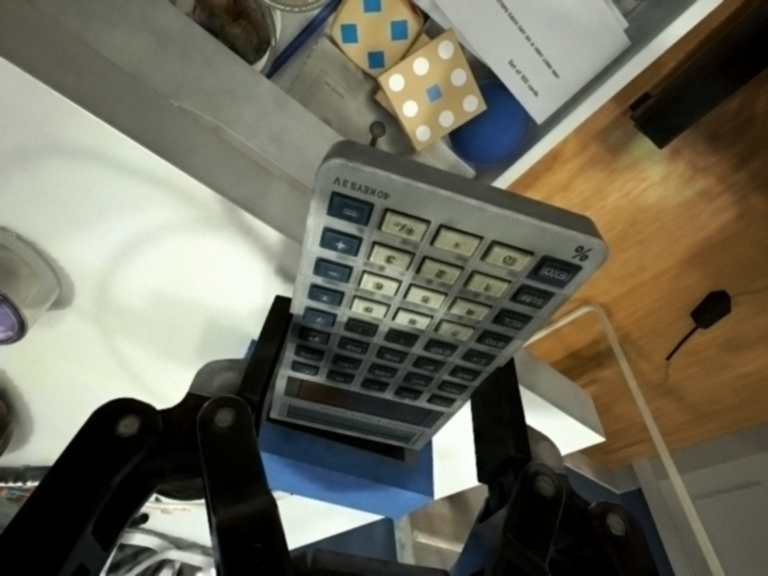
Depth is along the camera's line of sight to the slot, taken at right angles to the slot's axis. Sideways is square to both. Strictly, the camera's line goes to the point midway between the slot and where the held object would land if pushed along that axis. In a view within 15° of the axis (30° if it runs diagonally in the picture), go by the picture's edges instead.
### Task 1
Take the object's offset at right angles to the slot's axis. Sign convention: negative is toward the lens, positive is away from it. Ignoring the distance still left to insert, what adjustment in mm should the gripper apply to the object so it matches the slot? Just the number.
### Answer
3
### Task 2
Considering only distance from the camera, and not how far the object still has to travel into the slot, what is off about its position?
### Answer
It is too close to the camera
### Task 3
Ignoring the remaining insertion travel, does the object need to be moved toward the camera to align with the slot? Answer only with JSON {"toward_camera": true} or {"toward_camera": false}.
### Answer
{"toward_camera": false}
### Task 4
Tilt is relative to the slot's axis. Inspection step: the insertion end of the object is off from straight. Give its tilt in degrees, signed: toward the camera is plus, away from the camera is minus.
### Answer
-10°
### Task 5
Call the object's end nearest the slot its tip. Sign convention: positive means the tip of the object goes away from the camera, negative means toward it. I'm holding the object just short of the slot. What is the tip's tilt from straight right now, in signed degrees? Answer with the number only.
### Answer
10
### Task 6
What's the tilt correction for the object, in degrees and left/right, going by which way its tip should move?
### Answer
7° left
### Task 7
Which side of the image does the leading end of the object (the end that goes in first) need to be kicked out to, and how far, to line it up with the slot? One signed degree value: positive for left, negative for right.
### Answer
7°
